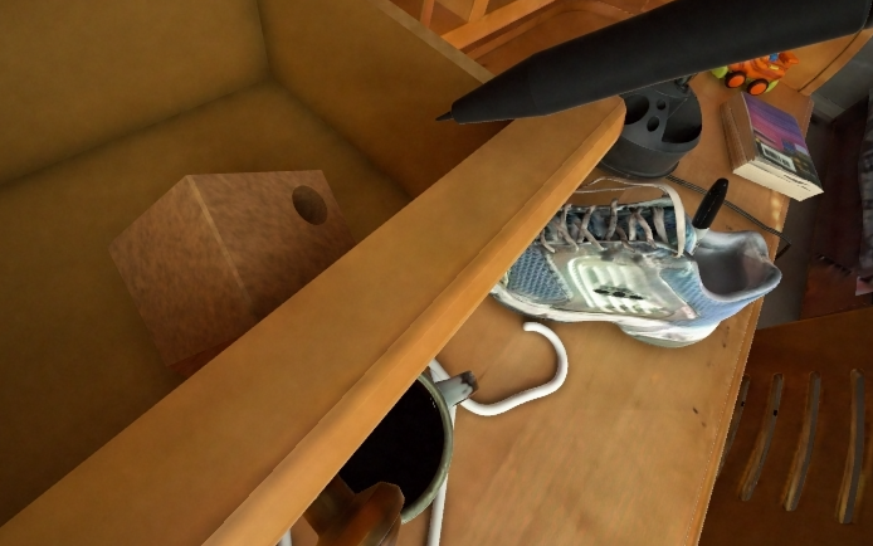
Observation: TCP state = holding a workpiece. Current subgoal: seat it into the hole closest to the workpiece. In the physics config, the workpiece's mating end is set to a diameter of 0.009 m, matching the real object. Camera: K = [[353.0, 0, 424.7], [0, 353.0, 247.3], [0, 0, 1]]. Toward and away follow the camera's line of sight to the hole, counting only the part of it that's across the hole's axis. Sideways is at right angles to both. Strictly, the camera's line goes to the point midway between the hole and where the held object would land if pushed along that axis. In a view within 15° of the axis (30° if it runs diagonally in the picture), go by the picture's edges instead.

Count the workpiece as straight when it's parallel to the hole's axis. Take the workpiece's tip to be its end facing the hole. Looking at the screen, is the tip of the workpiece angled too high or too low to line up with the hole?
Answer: Too high

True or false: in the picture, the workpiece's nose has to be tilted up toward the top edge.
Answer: False

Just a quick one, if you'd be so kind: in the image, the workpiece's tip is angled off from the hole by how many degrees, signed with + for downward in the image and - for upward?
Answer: -10°

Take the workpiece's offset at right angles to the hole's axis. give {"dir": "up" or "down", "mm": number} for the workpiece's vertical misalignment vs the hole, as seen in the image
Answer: {"dir": "up", "mm": 1}

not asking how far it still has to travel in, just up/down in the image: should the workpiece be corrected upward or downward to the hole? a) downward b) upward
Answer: a

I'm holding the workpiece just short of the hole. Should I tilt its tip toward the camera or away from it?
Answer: Toward the camera.

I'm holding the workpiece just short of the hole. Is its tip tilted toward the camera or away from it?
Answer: Away from the camera.

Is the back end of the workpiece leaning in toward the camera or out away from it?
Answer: toward

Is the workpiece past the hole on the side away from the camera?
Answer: Yes
